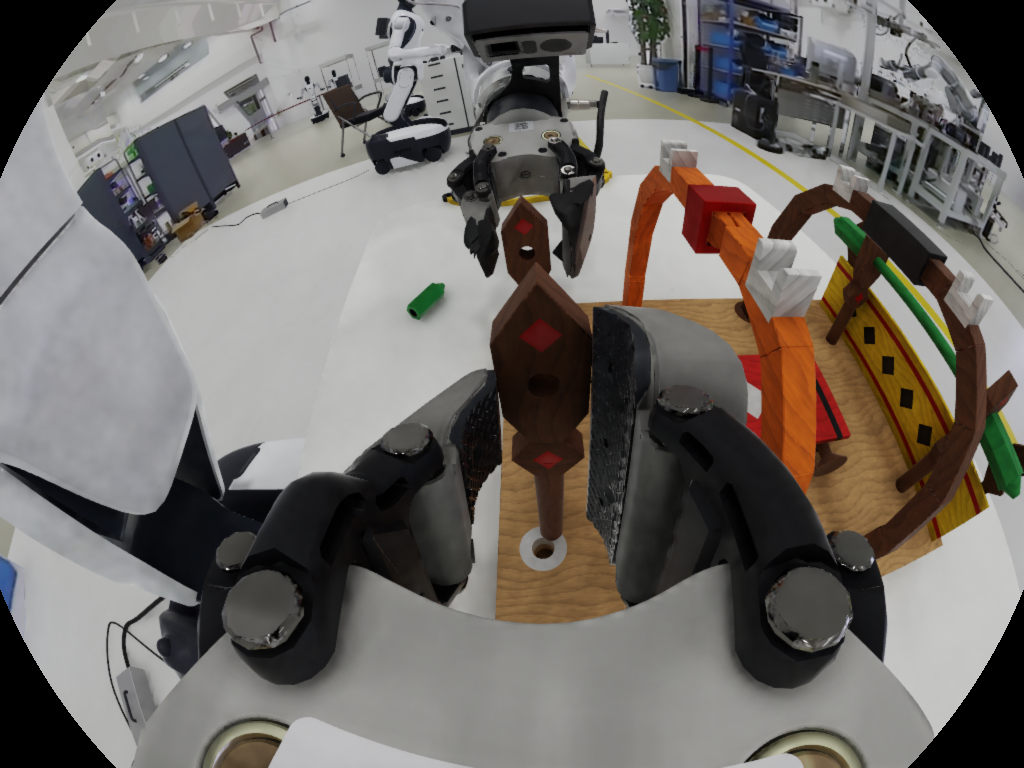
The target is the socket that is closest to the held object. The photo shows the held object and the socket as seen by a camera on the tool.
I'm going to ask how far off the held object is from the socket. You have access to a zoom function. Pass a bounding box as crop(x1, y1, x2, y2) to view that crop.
crop(510, 480, 610, 580)
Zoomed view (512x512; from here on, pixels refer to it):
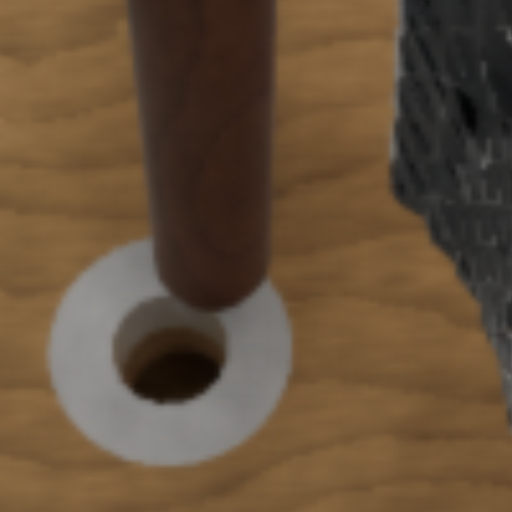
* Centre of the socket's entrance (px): (169,349)
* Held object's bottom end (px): (213,271)
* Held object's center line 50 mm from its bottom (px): (202,16)
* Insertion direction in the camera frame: [0.13, 0.62, 0.77]
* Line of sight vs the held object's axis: 22.5°
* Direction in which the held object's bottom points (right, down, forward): [0.10, 0.71, 0.70]
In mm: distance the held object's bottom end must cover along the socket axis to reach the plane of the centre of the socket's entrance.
Hard to tell when looking along the axis: about 0 to 11 mm. A look from the side would help.
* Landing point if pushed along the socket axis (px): (215,291)
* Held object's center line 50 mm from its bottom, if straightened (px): (189,84)
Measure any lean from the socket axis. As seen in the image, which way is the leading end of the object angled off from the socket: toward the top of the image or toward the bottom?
bottom
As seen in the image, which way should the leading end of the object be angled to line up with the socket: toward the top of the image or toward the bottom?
top
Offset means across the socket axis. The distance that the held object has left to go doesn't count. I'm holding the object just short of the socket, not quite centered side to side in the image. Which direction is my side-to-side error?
Rightward.
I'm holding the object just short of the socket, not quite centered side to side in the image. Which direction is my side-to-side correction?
Leftward.
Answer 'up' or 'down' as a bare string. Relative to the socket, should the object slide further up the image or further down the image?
down
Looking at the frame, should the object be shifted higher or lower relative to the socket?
Lower
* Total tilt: 6.5°
